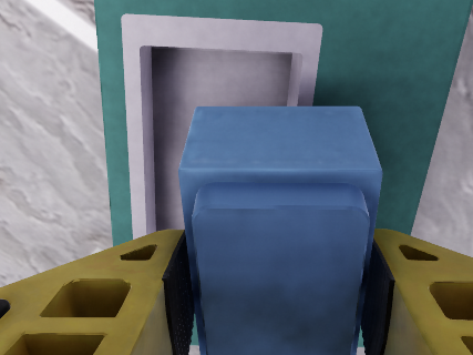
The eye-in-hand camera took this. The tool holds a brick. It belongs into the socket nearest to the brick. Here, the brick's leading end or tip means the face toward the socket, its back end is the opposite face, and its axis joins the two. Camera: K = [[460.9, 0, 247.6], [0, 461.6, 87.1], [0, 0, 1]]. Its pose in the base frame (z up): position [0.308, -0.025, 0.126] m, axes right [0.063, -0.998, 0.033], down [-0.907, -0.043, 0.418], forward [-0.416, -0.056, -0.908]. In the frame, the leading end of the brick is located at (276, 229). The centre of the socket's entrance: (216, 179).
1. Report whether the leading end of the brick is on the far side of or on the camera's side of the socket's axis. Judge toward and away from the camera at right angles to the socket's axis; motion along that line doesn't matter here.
Far side
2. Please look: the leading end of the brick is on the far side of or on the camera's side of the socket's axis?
Far side
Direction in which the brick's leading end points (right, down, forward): [0.04, -0.48, 0.88]
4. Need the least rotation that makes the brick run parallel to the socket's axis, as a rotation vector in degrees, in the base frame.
[4, 4, 0]
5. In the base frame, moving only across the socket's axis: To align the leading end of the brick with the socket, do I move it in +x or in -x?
+x
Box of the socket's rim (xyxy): [139, 45, 303, 282]
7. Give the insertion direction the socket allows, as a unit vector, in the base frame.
[0.00, 0.00, -1.00]
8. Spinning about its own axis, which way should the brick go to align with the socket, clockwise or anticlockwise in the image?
It should go clockwise.
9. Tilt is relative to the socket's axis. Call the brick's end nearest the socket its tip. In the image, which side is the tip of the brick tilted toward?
Right
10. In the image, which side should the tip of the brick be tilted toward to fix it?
Left
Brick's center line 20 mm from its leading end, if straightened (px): (286, 305)
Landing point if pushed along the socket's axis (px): (271, 193)
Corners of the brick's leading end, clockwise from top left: (194, 105), (361, 105), (338, 322), (213, 319)
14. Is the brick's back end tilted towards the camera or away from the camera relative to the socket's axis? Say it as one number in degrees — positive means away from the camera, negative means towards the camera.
3.6
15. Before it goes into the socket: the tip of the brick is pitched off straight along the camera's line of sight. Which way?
Toward the lens
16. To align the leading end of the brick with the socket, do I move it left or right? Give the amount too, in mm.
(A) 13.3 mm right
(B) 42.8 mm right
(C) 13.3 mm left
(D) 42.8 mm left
C
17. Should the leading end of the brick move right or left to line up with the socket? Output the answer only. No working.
Left
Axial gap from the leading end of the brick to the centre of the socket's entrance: 12.5 mm
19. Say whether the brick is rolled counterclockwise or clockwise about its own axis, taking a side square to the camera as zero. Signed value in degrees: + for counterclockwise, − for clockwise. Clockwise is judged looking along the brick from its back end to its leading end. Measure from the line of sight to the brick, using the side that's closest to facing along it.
-1.2
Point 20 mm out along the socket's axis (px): (213, 238)
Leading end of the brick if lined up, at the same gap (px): (215, 213)
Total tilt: 5.5°
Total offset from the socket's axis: 14.2 mm
